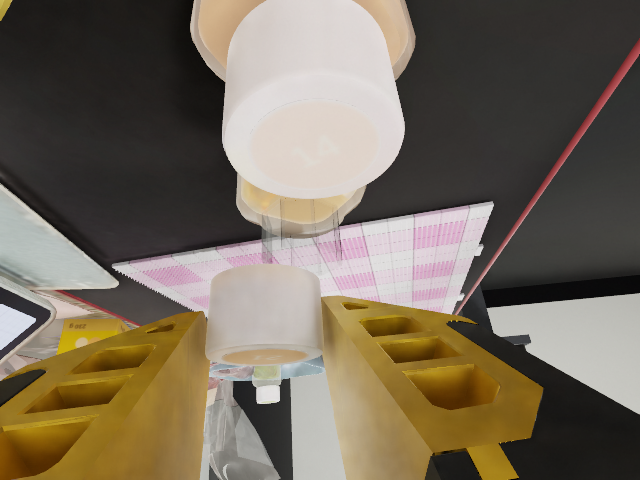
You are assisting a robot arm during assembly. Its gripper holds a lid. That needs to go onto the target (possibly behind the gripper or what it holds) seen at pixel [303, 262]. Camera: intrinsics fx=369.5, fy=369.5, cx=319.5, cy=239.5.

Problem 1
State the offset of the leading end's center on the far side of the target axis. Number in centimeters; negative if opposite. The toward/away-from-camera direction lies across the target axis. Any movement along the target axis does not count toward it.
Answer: -0.09

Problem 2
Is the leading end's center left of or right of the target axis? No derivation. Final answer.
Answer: left

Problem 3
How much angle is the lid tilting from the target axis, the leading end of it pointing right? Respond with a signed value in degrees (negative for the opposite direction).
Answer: 1

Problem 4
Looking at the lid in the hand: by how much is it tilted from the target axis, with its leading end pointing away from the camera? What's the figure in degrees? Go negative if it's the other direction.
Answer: 0

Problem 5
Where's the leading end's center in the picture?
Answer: (266, 284)

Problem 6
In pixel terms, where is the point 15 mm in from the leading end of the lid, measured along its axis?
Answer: (265, 341)

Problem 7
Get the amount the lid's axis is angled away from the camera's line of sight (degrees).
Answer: 69°

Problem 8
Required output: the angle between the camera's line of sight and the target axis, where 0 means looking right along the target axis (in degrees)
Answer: 66°

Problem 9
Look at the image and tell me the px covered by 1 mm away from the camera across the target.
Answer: 1.5

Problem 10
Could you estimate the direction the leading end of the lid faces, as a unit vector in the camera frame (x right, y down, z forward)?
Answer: [-0.06, -0.89, 0.46]

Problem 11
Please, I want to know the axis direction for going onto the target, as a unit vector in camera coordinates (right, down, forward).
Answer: [-0.07, -0.89, 0.46]

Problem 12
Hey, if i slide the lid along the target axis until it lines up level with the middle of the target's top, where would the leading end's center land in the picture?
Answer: (266, 262)

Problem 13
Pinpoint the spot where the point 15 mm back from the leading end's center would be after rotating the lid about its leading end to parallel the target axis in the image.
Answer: (266, 341)
